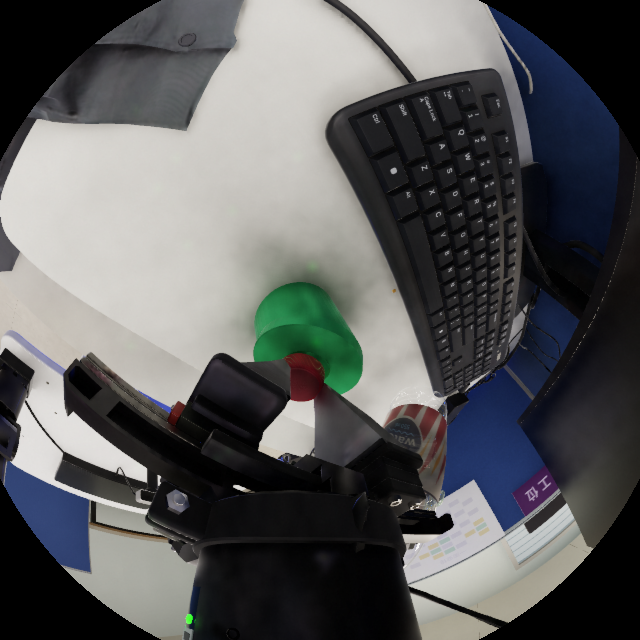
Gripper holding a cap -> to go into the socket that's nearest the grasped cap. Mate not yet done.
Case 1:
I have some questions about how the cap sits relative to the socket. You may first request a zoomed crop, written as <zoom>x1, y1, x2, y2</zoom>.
<zoom>230, 320, 350, 440</zoom>
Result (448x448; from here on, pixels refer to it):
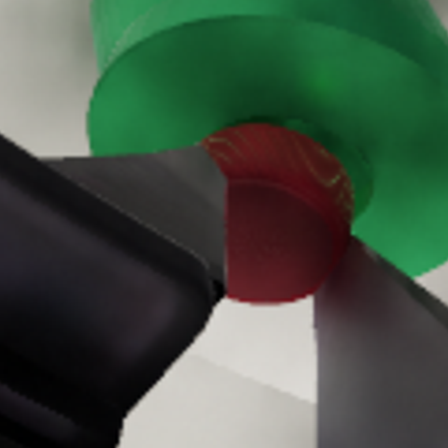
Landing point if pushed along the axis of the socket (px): (278, 144)
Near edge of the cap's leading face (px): (280, 126)
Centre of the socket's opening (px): (284, 178)
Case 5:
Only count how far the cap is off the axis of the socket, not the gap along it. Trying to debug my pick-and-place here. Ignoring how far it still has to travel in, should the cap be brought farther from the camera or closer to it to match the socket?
Farther
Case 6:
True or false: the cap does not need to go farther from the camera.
False
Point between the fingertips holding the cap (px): (265, 203)
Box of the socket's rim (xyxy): [198, 116, 373, 232]
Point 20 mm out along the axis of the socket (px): (264, 265)
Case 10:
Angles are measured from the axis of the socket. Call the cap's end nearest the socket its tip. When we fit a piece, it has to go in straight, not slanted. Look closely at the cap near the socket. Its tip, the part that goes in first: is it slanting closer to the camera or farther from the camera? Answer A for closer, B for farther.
B
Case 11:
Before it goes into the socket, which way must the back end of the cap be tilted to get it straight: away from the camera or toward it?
The back end must be tilted 13° away from the camera.
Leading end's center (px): (264, 198)
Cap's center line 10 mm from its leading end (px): (257, 236)
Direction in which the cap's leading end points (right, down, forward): [0.06, -0.45, 0.89]
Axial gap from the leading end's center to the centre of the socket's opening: 12.6 mm
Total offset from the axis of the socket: 9.5 mm
